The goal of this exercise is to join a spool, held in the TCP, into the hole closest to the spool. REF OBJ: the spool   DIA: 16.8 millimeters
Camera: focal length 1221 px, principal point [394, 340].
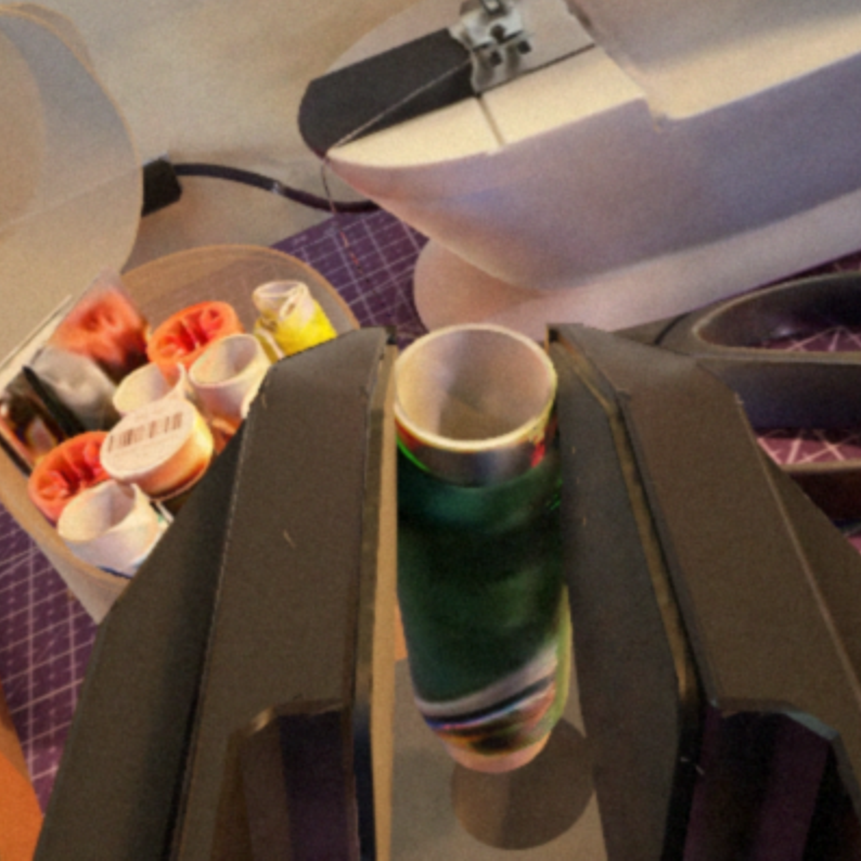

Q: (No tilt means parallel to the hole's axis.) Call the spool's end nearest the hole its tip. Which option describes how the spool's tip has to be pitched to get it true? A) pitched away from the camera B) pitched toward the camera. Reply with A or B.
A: B

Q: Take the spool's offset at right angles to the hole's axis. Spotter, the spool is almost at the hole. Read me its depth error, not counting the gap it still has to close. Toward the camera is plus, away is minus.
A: +2.3 mm

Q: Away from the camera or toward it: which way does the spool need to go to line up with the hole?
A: away

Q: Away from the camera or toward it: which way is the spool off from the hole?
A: toward

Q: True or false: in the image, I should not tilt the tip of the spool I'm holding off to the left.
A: True

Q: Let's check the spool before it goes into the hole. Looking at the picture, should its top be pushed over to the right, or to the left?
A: Left
